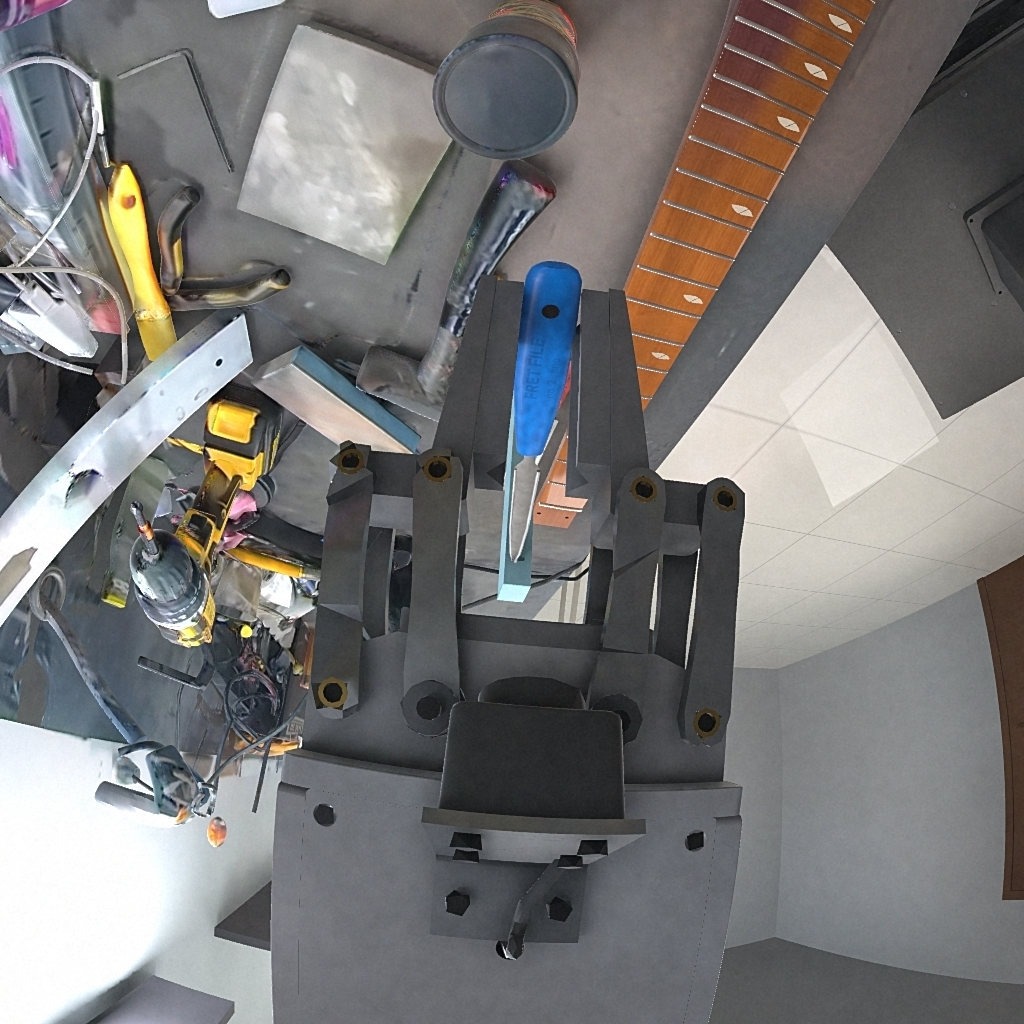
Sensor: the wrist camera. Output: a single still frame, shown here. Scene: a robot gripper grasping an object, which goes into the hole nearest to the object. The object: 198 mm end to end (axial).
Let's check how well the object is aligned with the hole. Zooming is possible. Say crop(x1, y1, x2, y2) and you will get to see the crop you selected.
crop(460, 500, 560, 600)
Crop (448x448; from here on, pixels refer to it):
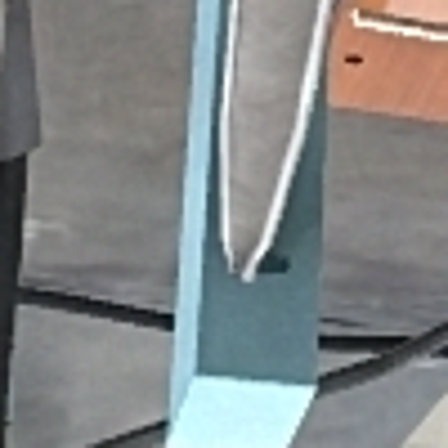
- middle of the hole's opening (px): (258, 262)
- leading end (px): (242, 275)
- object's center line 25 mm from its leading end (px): (254, 193)
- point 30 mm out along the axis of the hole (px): (297, 165)
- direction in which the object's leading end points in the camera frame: [-0.05, 0.48, 0.88]
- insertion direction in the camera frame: [-0.14, 0.46, 0.87]
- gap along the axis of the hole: 0.8 mm
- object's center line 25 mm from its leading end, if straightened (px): (273, 196)
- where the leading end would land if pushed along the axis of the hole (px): (241, 277)
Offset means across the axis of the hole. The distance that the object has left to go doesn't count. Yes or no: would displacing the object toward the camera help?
No
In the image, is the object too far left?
Yes
